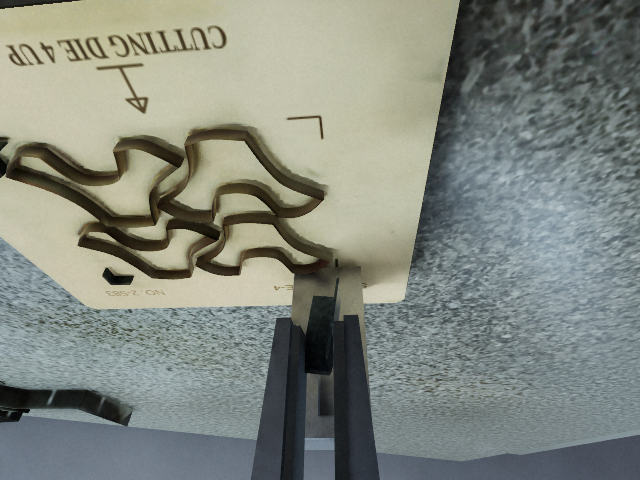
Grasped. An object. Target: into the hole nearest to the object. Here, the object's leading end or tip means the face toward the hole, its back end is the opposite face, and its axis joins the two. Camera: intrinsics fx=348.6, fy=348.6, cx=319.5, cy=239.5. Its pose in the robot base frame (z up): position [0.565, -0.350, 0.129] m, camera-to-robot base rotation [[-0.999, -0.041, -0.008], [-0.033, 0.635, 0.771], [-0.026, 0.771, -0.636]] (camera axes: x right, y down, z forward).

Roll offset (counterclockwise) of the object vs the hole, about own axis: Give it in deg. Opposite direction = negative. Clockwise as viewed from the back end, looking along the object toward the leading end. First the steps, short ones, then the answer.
Across its leading end, its midline runs from [306, 331] to [337, 334]
Matched to the hole, that would run from [306, 333] to [337, 332]
So it's rolled about 8° clockwise
Final answer: -8
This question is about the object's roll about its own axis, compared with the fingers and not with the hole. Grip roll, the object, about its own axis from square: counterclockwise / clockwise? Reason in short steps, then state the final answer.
Across its leading end, its midline runs from [306, 331] to [337, 334]
Square in the fingers, that would run from [306, 333] to [337, 332]
So it's rolled about 8° clockwise
Final answer: clockwise
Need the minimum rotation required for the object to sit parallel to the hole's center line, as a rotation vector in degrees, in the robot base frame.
[-1, 0, 0]
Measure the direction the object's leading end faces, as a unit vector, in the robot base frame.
[-0.15, 0.99, 0.01]
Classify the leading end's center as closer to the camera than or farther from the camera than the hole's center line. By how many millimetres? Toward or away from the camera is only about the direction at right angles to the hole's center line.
3.8 mm closer
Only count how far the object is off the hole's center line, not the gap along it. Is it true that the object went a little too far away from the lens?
No
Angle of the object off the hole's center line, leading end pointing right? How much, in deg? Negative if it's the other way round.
0
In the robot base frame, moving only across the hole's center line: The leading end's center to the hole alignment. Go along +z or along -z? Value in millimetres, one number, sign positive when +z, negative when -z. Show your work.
Move right ≈ -0.2 mm, along [-0.96, -0.14, -0.25]
Move farther from the camera ≈ 3.8 mm, along [0.25, 0.04, -0.97]
z: -0.2 × -0.25 + 3.8 × -0.97 = -3.6 mm
Final answer: -3.6
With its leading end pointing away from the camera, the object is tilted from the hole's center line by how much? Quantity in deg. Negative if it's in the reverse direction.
-1
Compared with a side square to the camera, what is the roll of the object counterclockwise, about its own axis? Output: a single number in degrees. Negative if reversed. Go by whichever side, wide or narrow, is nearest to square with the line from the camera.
-22
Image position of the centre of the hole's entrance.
[333, 380]
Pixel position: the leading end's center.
[322, 333]
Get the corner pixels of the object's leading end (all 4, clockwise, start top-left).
[313, 296], [341, 298], [332, 376], [299, 372]
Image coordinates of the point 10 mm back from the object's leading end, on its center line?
[318, 317]
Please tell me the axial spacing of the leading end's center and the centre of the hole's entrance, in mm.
54.7
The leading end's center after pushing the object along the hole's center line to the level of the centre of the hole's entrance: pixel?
[335, 388]
